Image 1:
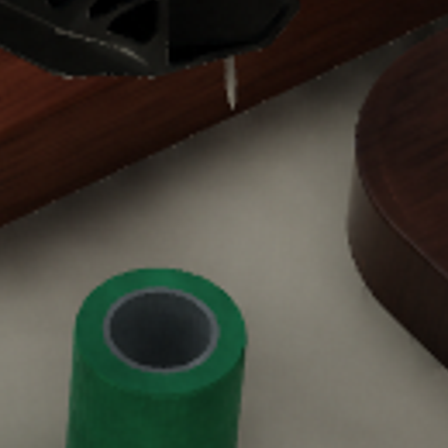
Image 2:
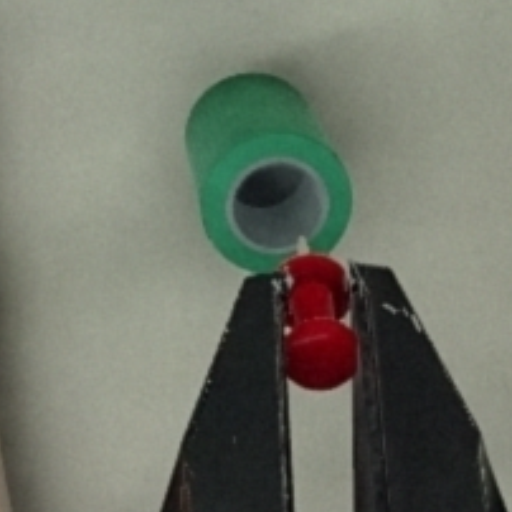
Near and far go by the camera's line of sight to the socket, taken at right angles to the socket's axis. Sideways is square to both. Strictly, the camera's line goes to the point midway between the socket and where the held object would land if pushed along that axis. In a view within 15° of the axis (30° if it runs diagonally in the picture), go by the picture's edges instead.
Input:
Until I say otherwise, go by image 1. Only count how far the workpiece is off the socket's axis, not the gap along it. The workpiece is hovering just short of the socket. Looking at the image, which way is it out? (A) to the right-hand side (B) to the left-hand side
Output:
A
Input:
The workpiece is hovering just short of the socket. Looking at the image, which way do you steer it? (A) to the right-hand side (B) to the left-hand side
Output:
B
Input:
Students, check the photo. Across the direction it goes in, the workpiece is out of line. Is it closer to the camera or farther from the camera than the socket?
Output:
Farther
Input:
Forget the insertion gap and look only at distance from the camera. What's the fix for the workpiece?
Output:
Move it toward the camera.
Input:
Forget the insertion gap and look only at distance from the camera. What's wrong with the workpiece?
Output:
Too far from the camera.
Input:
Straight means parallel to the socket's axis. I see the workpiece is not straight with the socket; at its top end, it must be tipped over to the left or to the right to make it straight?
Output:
It must be tipped to the right.
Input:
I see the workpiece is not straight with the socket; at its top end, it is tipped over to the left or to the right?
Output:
It is tipped to the left.
